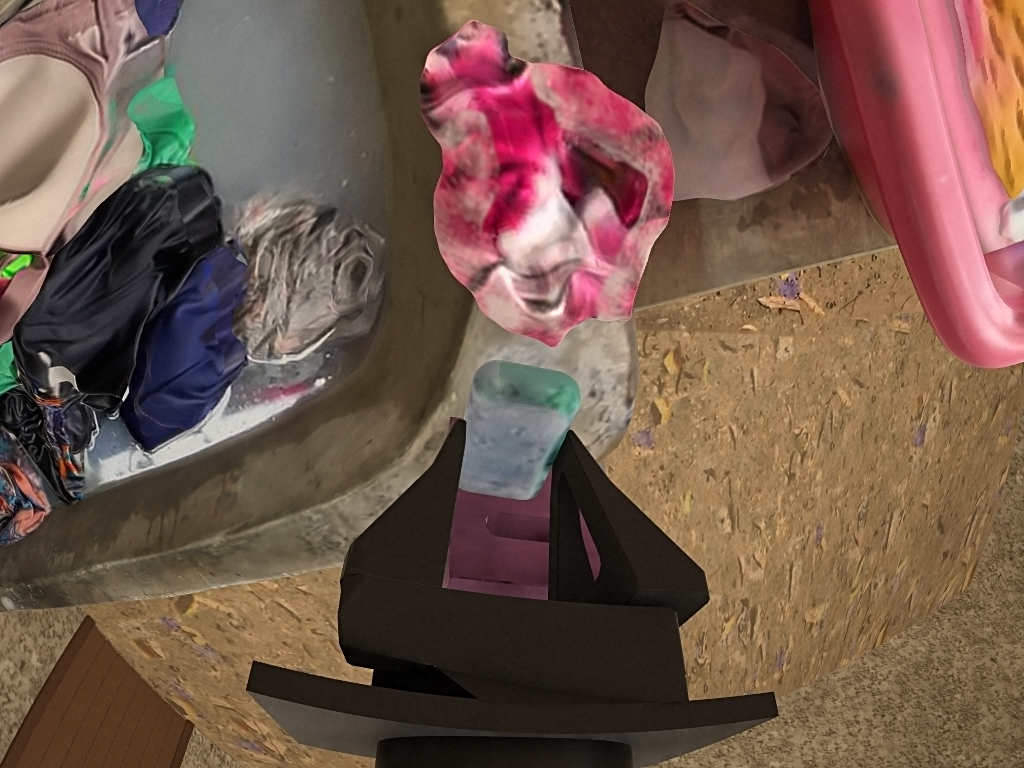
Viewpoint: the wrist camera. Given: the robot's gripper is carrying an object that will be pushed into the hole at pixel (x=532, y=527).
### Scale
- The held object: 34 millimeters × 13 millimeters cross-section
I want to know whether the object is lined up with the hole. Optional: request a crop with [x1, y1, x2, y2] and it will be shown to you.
[310, 270, 640, 600]
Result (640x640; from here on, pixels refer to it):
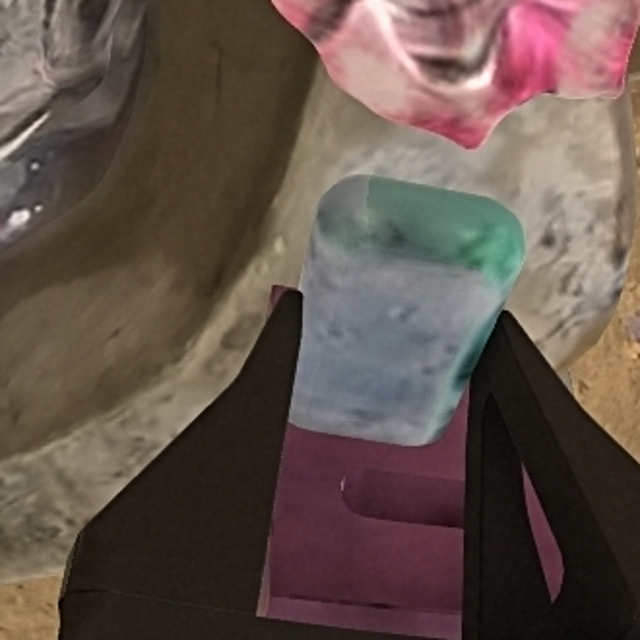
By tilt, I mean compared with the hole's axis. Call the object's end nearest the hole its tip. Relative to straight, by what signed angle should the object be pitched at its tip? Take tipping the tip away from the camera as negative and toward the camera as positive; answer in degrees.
+23.3°
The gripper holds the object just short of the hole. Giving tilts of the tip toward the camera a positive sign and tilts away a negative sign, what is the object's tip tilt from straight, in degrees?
-23.3°
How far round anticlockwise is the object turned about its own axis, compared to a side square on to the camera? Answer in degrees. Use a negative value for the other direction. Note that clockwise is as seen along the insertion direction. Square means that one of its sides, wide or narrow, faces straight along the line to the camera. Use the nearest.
12.0
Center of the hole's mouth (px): (431, 500)
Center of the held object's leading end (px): (357, 420)
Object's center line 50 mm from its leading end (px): (414, 253)
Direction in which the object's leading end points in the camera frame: [-0.21, 0.69, 0.69]
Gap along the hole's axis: 13.9 mm
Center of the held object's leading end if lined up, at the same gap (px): (448, 446)
